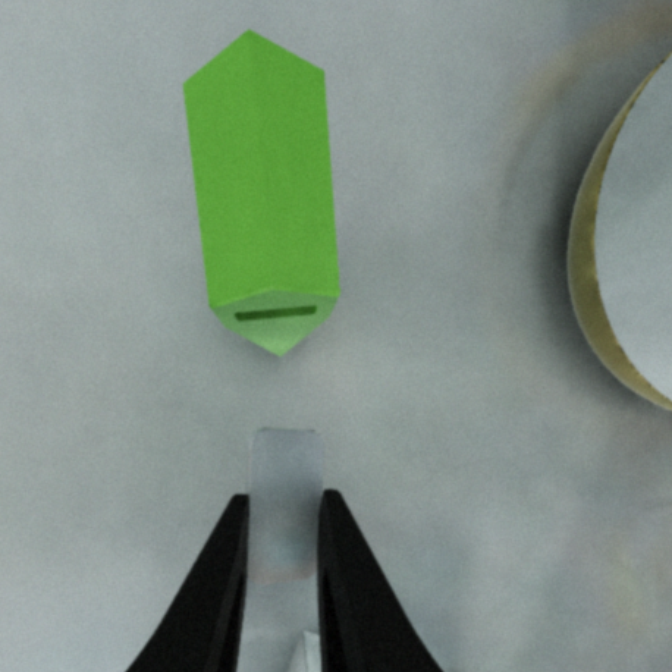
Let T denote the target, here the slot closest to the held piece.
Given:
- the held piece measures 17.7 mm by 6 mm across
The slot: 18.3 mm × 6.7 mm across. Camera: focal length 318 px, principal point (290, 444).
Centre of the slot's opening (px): (276, 313)
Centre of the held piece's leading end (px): (286, 428)
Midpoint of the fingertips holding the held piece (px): (284, 504)
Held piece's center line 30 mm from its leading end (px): (281, 552)
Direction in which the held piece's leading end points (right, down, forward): [0.04, -1.00, -0.07]
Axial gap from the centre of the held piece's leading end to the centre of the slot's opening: 26 mm
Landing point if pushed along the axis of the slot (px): (275, 313)
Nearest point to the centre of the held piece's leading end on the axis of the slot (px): (286, 428)
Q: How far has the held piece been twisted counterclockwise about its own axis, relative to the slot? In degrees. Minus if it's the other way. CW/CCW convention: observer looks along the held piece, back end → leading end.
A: -15.6
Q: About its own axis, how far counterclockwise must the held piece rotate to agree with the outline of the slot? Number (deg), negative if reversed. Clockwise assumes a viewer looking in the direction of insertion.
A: 15.6
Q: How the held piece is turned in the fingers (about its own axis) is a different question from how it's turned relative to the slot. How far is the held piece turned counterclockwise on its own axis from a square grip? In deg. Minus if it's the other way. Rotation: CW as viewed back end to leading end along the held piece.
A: -15.1
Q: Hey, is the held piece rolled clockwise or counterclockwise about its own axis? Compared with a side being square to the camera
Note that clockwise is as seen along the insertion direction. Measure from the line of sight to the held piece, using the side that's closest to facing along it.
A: Clockwise
